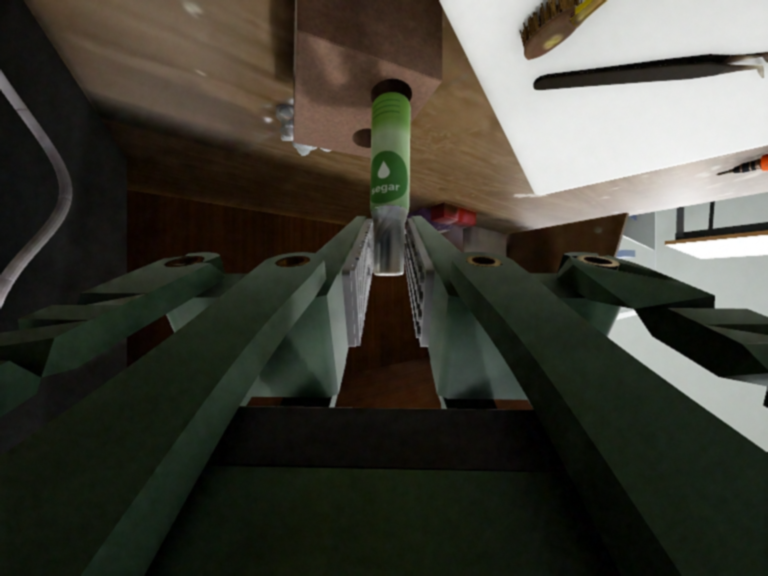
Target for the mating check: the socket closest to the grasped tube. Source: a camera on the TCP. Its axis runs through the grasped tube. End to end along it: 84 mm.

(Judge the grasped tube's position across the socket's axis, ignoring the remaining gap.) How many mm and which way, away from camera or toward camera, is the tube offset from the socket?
3 mm toward the camera.
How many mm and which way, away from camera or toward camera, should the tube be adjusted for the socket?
3 mm away from the camera.
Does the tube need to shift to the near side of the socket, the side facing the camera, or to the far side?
far
